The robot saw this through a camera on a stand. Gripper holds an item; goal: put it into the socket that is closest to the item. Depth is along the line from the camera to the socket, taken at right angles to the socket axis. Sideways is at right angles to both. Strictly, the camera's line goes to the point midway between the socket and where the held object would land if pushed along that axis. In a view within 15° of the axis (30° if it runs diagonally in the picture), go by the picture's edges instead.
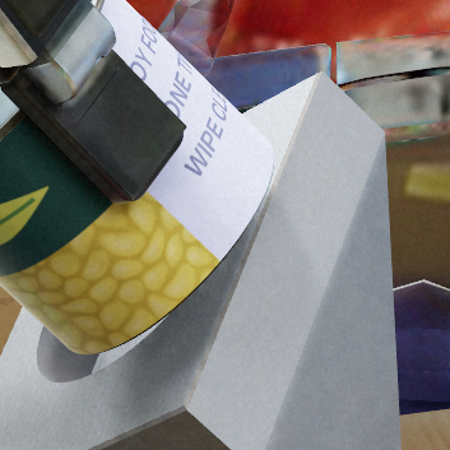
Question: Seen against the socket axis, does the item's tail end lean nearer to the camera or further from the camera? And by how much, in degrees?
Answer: 1 deg further

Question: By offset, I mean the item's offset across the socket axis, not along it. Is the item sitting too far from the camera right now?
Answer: No

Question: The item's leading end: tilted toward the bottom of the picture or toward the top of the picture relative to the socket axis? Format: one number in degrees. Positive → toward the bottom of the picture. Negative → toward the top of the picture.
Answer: 1

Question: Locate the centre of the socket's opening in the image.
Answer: (135, 273)

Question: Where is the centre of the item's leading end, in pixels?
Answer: (168, 245)

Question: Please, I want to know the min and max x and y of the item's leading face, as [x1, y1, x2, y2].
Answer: [65, 136, 275, 356]

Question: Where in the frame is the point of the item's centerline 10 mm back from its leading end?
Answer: (137, 215)

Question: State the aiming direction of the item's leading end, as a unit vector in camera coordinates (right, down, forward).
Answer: [0.69, 0.63, 0.37]

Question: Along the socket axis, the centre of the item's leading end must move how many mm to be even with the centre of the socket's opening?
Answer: 13.0 mm

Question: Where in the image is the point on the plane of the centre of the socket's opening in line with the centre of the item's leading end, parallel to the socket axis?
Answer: (208, 282)

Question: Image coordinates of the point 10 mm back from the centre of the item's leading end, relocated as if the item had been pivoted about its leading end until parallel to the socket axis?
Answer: (137, 216)

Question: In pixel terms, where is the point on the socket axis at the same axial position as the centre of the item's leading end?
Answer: (96, 238)

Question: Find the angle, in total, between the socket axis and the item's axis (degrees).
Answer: 1
